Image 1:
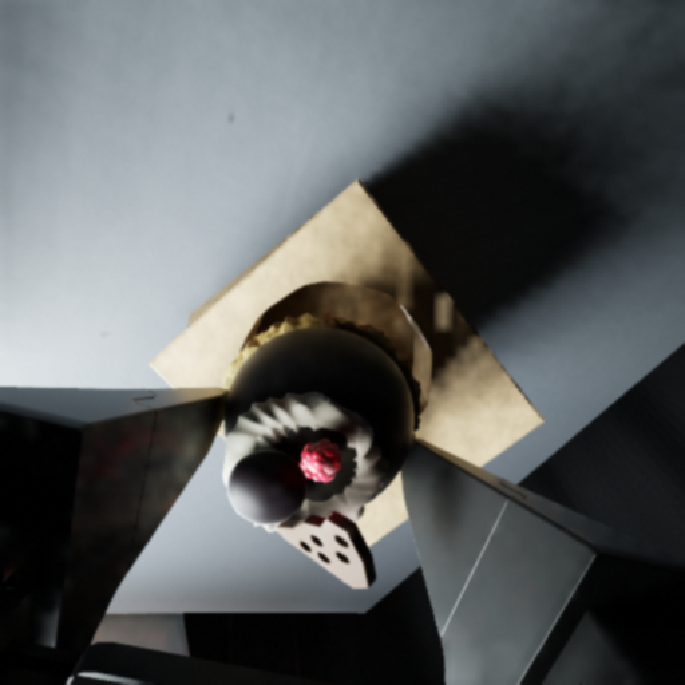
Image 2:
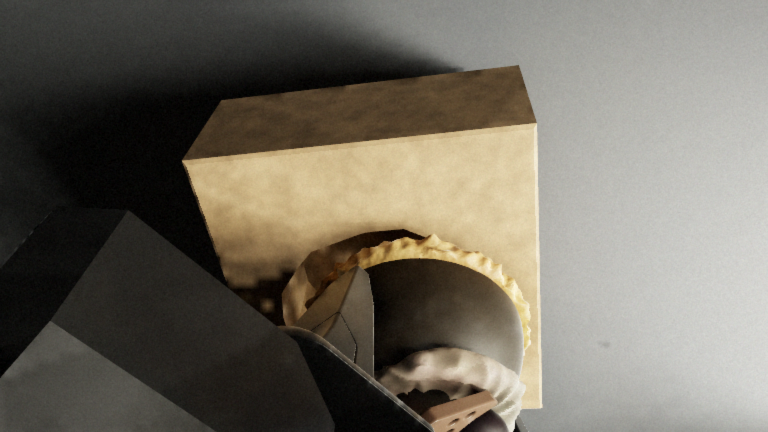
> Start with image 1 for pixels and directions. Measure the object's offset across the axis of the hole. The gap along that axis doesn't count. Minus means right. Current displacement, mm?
4.8 mm
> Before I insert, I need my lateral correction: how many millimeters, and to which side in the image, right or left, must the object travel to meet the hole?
4.8 mm, right
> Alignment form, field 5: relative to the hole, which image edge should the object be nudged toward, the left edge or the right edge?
Right edge
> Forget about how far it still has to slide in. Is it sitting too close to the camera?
No
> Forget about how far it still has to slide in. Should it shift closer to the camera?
Yes
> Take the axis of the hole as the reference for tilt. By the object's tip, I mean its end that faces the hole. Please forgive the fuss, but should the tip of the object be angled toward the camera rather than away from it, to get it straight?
No
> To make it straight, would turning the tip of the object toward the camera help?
No
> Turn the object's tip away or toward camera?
away
